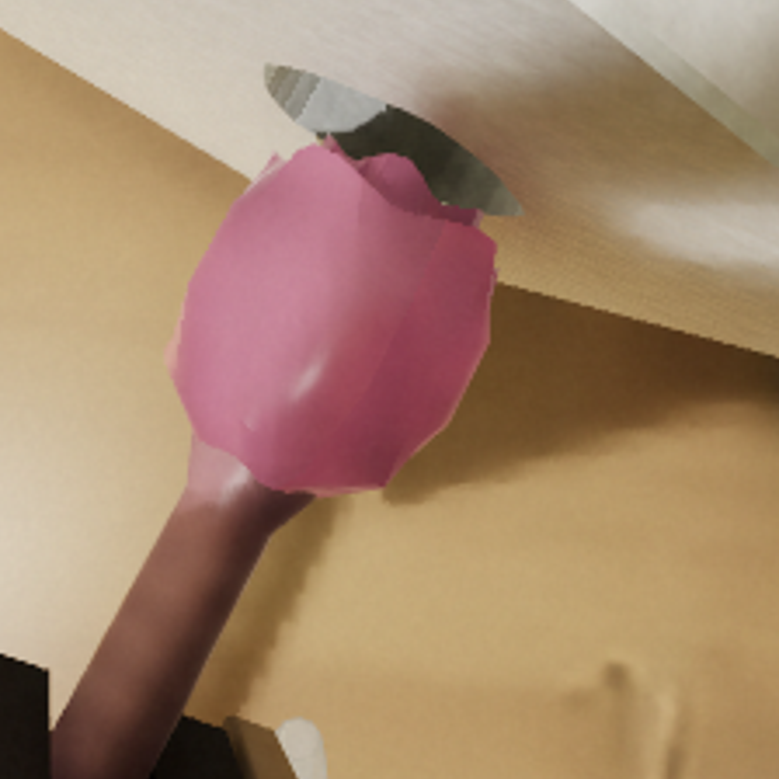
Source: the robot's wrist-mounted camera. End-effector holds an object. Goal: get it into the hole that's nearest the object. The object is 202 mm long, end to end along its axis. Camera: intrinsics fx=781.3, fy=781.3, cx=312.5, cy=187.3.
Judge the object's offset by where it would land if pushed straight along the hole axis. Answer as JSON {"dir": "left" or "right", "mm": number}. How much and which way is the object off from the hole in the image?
{"dir": "right", "mm": 2.2}
